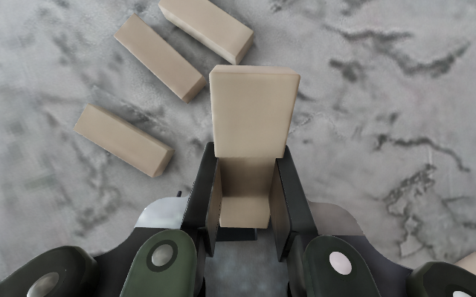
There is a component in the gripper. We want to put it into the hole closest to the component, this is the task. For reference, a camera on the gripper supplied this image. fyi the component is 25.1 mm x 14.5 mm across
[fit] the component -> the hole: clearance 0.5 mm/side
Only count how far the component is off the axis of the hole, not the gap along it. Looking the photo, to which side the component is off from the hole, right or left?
Right
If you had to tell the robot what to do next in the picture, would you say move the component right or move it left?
I'd say move it left.
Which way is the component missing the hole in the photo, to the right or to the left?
It's missing it to the right.
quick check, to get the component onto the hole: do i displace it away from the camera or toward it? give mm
toward the camera, 4.5 mm
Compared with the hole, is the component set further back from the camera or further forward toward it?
Further back
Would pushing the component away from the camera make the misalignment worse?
Yes
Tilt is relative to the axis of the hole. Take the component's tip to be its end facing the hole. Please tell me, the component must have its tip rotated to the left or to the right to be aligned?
To the right.
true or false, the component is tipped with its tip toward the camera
false
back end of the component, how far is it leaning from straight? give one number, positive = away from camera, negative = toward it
-4°
